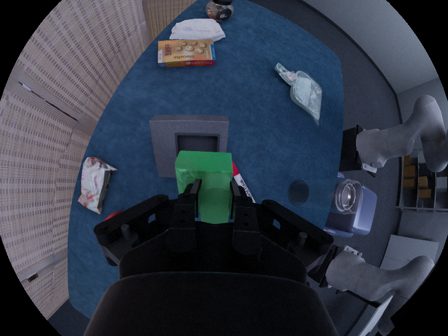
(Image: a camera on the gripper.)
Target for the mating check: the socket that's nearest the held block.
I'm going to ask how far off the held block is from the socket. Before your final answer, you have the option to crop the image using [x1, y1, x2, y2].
[150, 90, 290, 230]
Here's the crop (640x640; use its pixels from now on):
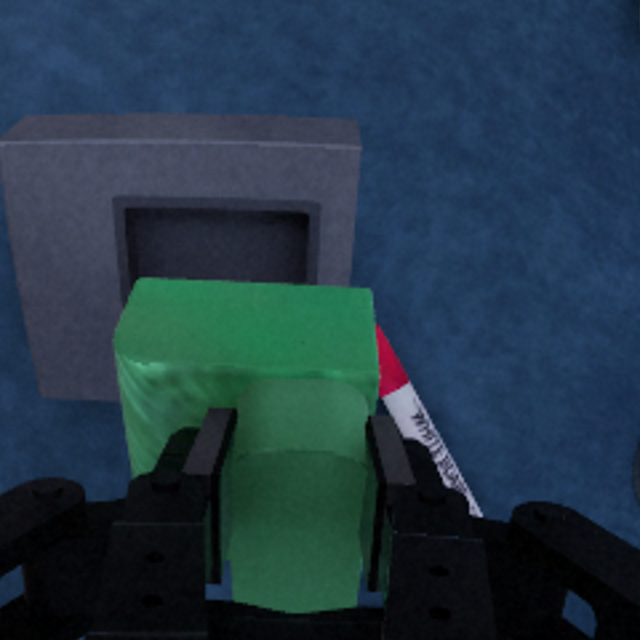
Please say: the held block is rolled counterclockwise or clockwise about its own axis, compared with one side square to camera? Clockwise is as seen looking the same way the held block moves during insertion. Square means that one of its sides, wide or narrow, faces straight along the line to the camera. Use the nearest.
Counterclockwise
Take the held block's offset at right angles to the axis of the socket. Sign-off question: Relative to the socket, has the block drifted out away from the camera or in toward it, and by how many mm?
In toward the camera, 13 mm
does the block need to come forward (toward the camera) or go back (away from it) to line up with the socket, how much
back, 13 mm
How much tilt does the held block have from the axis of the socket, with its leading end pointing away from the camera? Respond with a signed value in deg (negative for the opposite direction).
0
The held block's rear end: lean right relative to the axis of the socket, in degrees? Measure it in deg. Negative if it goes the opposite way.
-1
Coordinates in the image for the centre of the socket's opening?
[216, 295]
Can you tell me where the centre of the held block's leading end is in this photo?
[252, 382]
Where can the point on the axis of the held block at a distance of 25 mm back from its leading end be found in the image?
[245, 443]
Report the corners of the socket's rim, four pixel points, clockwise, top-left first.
[123, 207], [309, 212], [301, 375], [138, 369]
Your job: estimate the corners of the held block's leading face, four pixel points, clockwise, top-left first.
[135, 275], [372, 285], [352, 471], [156, 461]
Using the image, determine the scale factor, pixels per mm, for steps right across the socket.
2.8
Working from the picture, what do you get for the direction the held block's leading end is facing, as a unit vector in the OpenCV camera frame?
[-0.01, -0.58, 0.81]
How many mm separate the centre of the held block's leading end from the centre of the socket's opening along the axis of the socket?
64 mm
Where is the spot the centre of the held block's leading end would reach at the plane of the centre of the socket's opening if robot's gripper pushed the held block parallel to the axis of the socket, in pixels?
[265, 270]
